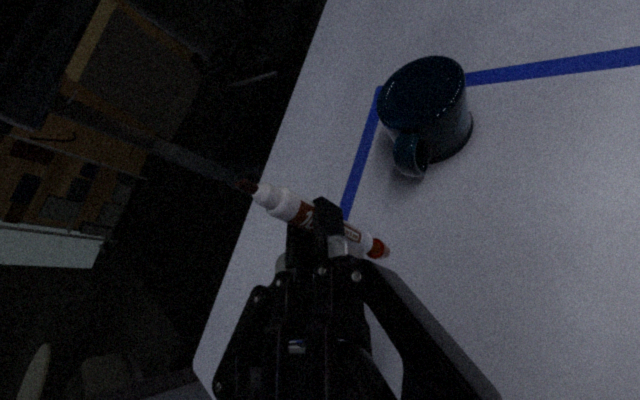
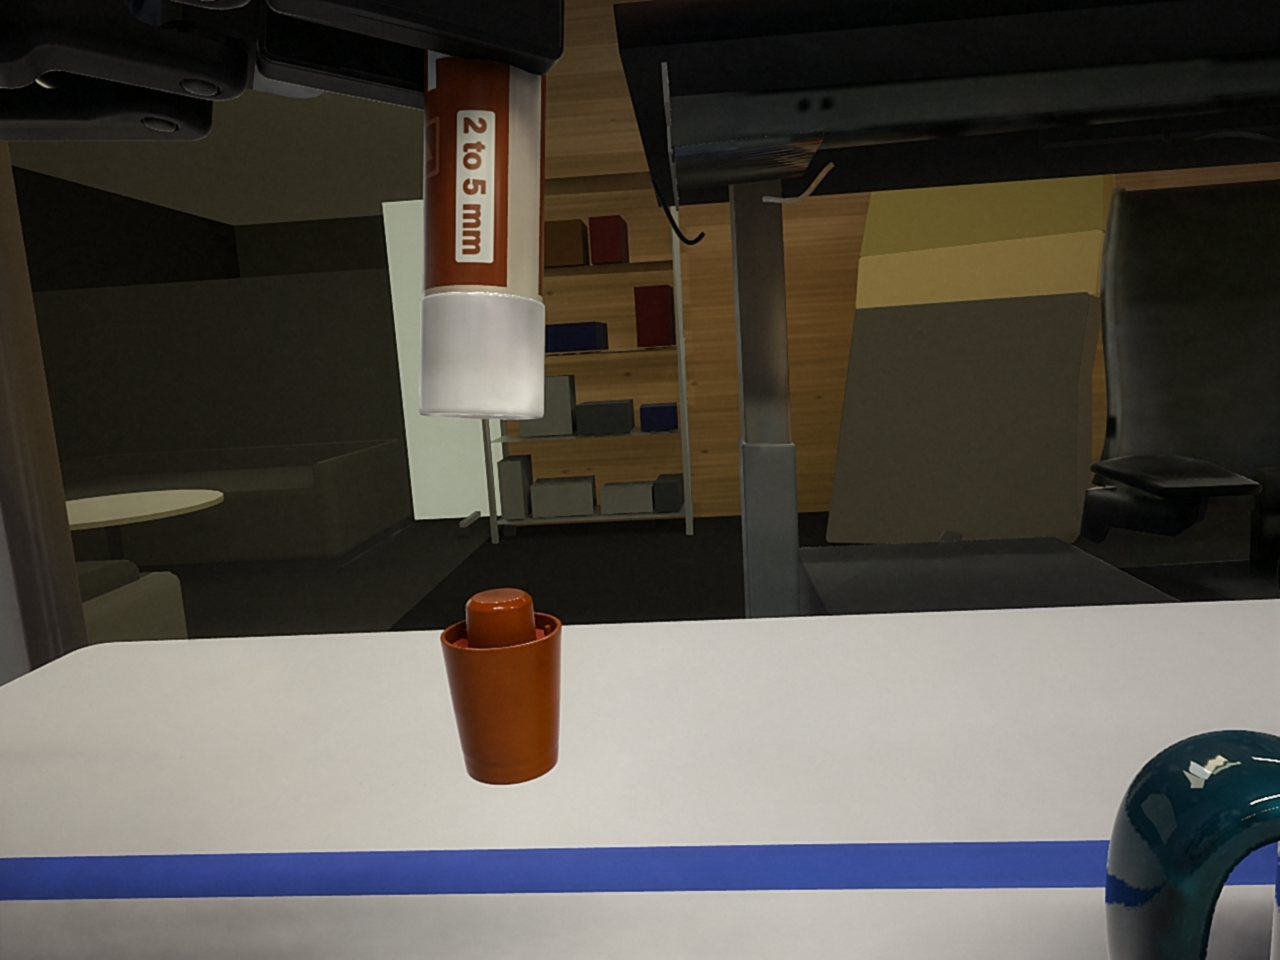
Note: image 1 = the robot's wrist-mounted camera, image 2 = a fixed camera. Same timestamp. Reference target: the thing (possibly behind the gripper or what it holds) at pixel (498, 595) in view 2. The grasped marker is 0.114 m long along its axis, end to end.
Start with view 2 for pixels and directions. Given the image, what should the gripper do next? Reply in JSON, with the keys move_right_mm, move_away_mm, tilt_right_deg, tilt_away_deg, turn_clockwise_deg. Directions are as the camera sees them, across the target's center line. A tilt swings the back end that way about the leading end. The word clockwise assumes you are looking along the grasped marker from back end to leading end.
{"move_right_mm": 0.2, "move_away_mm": 4.2, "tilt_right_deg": -5, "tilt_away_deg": -6, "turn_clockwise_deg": 0}
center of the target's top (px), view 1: (371, 247)
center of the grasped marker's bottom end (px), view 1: (362, 243)
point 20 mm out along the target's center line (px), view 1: (362, 244)
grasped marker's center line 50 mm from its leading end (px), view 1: (324, 223)
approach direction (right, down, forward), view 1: [0.57, 0.30, 0.77]
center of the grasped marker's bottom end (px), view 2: (482, 416)
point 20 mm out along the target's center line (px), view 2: (487, 468)
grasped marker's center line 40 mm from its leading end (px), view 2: (485, 141)
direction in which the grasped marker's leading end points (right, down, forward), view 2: [-0.02, 1.00, 0.03]
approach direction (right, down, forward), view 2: [0.06, 0.99, 0.14]
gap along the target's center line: 28.2 mm
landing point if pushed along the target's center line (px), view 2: (497, 602)
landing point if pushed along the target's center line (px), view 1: (376, 247)
